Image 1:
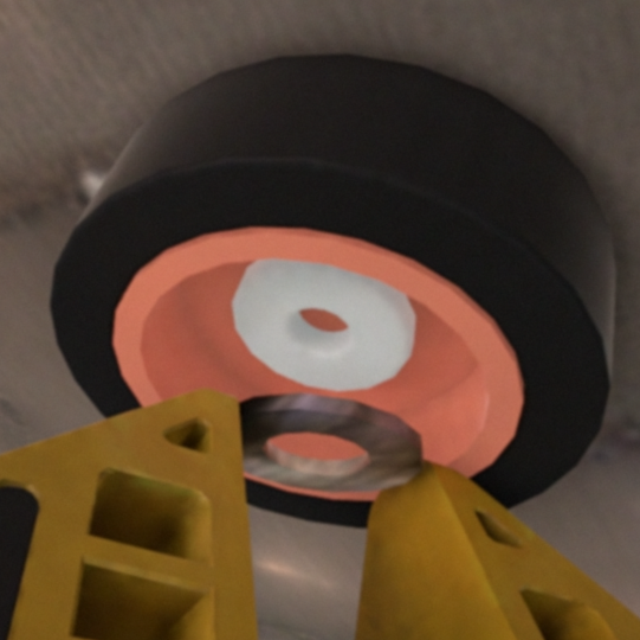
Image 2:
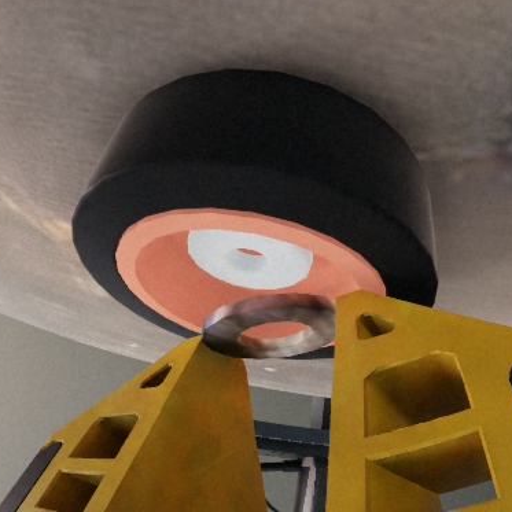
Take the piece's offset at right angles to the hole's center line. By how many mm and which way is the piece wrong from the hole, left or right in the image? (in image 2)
5.6 mm right

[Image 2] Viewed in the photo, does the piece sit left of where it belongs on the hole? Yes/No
No

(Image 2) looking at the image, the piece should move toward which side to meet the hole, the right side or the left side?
the left side

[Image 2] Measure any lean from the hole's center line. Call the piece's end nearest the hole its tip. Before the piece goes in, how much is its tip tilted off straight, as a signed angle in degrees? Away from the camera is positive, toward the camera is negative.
+2°

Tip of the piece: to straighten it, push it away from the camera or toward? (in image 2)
Toward

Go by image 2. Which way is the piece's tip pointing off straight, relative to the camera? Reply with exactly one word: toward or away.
away

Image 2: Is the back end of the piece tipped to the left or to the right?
right

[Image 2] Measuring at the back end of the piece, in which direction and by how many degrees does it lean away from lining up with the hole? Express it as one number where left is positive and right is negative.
-13°

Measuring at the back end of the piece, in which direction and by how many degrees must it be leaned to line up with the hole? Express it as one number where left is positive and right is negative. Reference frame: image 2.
+13°
